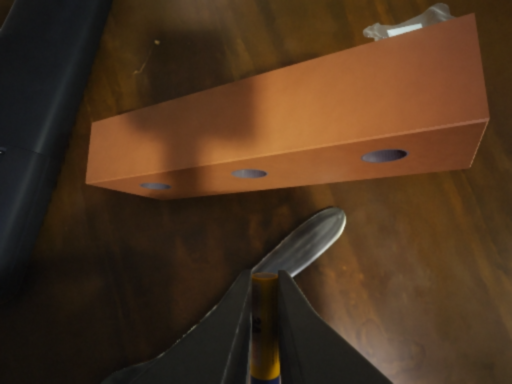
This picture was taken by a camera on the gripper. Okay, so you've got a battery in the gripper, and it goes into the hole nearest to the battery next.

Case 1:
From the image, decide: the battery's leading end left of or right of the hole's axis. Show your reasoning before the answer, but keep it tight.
Leading end at (264, 275), hole at (249, 173)
Gap along the axis ≈ 35.0 mm
Pushed straight in, it lands at (264, 177)
Its miss has a component of 14.7 px right
Scale that way ≈ 2.77 px/mm
Offset = 14.7 / 2.77 = 5.3 mm
=> right
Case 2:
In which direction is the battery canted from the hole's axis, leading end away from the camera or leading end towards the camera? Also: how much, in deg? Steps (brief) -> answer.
If it were straight, the battery would be seen about 93° from end-on
It's seen about 103° from end-on
Its rear end leans 103 - 93 = 10° away from the camera, so its leading end points towards the camera
=> towards, 10 deg
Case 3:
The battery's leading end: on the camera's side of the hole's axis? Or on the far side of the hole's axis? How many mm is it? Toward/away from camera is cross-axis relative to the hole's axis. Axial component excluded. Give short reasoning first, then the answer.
Leading end at (264, 275), hole at (249, 173)
Gap along the axis ≈ 35.0 mm
Pushed straight in, it lands at (264, 177)
Its miss has a component of 3.6 px away from the camera
Scale that way ≈ 0.68 px/mm
Offset = 3.6 / 0.68 = 5.3 mm
=> far side, 5.3 mm
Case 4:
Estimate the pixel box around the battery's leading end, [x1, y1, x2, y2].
[250, 272, 279, 278]
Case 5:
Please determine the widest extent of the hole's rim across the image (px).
34 px
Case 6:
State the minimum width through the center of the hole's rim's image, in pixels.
8 px
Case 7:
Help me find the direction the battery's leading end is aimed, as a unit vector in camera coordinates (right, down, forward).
[0.00, -1.00, 0.02]
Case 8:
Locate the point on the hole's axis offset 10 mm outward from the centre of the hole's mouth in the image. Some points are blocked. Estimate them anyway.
(249, 201)
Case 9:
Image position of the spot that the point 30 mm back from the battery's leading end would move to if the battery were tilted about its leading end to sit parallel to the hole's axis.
(264, 368)
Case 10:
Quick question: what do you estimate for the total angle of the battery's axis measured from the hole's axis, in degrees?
10 deg
